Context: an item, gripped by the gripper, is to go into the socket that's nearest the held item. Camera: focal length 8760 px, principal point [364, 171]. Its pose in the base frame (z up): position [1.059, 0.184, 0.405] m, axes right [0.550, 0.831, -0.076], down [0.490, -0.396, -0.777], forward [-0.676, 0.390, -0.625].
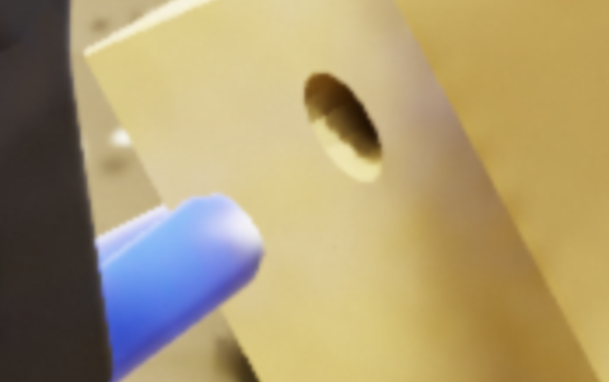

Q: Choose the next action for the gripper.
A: Swing the item's tail end 6° up in the image and 7° closer to the camera, pivoting on its leading end. Move the item 2.2 mm up in the image and 1.9 mm closer to the camera. Then guide it straight in.
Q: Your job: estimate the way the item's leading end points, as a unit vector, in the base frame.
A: [-0.11, 0.98, 0.16]
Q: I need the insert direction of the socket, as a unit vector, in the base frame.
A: [-0.11, 0.99, 0.00]
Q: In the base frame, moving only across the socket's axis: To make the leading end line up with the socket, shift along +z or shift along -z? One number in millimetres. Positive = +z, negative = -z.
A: 2.9
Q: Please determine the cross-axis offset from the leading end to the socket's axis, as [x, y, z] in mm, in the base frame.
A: [-0.2, 0.0, 2.9]
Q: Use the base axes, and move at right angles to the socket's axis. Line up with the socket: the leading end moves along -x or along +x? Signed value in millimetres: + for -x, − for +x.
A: 0.2
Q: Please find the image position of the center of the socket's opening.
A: [343, 126]
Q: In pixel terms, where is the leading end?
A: [242, 224]
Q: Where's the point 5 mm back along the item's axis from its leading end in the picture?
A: [185, 267]
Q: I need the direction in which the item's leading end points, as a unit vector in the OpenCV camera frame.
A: [0.74, -0.57, 0.36]
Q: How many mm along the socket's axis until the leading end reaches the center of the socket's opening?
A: 9.2 mm
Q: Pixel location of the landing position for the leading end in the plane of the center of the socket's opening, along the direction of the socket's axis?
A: [348, 161]
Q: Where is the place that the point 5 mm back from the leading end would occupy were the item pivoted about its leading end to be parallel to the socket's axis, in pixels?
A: [183, 258]
